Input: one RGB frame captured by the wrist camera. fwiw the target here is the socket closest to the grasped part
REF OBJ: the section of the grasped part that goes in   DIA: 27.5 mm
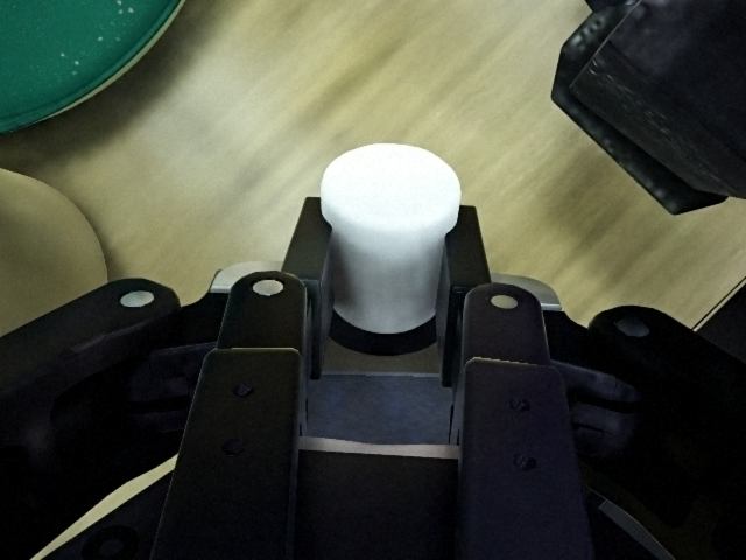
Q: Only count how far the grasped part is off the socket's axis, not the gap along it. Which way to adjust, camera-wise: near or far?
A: Far.

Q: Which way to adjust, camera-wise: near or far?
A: Far.

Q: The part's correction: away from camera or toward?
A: Away from the camera.

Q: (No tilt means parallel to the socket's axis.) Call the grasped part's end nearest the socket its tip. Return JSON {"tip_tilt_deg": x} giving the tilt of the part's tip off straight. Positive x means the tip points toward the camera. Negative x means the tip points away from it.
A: {"tip_tilt_deg": -16.1}

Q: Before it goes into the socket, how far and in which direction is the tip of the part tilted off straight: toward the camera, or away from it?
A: 16.1° away from the camera

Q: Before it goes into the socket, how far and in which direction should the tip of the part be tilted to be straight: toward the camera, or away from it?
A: 16.1° toward the camera
